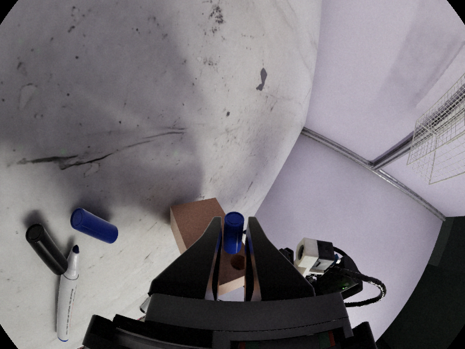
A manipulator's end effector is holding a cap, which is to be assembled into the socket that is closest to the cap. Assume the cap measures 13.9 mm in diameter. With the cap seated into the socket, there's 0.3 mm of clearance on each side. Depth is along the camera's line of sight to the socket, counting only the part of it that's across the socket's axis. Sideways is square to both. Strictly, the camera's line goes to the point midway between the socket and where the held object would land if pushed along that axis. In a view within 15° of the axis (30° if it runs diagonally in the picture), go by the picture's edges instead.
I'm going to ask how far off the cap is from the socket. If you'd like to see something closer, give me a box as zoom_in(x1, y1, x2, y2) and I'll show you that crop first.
zoom_in(180, 200, 280, 300)
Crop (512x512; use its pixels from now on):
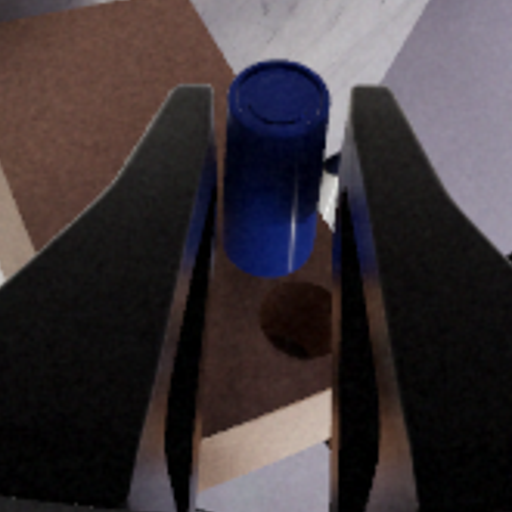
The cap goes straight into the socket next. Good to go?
Not yet. Tilt the cap's rear end 9.1° to the right and 4.6° further from the camera, pivoting on its leading end. Shift the cap 11 mm to the right and 1 mm nearer to the camera. Then slide it straight in.
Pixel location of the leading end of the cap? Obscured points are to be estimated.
(267, 238)
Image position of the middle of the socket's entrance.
(303, 319)
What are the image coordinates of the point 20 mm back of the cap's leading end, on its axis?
(274, 162)
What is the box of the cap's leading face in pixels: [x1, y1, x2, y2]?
[221, 200, 314, 278]
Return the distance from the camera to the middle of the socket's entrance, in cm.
16.2 cm
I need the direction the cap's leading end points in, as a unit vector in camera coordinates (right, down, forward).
[-0.04, 0.80, 0.60]
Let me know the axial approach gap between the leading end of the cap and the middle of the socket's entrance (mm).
15
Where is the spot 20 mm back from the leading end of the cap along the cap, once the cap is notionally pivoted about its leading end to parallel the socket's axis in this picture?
(300, 162)
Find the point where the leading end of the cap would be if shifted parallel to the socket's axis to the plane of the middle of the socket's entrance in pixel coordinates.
(247, 286)
